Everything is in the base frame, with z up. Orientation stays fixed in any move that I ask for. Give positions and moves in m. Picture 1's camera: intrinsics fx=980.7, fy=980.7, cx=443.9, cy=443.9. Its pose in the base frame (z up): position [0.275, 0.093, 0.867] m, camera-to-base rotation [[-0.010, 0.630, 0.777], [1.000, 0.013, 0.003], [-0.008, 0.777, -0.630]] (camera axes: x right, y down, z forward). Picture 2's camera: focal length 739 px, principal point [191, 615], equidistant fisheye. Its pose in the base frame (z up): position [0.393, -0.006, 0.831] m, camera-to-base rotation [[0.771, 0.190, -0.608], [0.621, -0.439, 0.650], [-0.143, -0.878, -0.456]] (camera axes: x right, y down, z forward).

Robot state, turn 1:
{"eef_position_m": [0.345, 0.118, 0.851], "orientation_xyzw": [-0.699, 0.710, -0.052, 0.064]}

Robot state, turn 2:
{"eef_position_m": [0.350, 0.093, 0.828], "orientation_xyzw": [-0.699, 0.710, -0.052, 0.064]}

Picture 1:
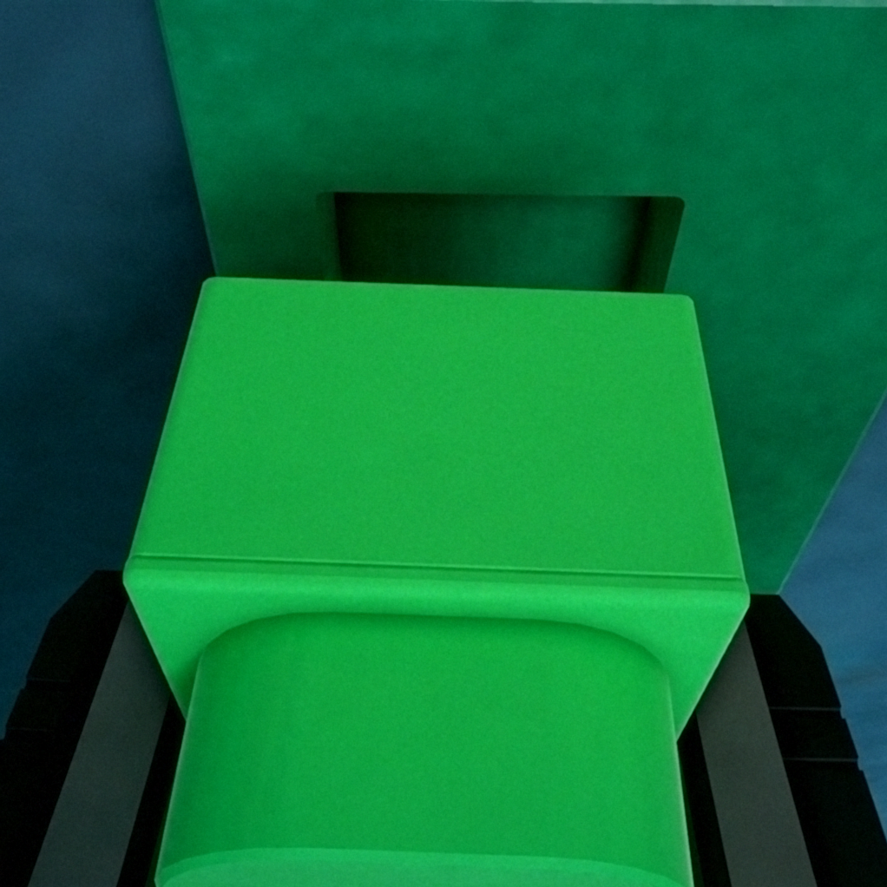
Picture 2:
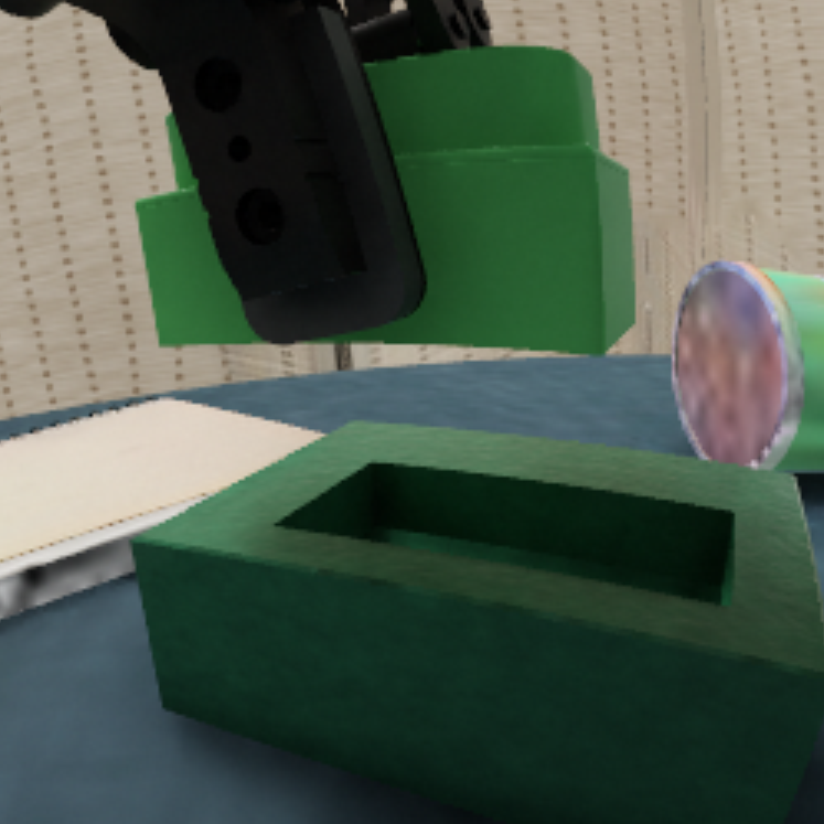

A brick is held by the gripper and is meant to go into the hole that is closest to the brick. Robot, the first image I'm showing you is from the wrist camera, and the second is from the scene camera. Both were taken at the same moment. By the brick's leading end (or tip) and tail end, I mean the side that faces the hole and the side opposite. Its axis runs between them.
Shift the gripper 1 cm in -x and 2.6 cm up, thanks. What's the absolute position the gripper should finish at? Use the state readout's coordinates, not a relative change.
[0.340, 0.093, 0.854]
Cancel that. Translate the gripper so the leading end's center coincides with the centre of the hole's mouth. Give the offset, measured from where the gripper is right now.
[0.016, 0.005, -0.029]
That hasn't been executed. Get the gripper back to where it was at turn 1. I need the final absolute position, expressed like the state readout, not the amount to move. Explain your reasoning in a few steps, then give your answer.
Now at [0.350, 0.093, 0.828]
Move by [-0.005, 0.025, 0.023]
x: 0.350 - 0.005 = 0.345
y: 0.093 + 0.025 = 0.118
z: 0.828 + 0.023 = 0.851
Answer: [0.345, 0.118, 0.851]
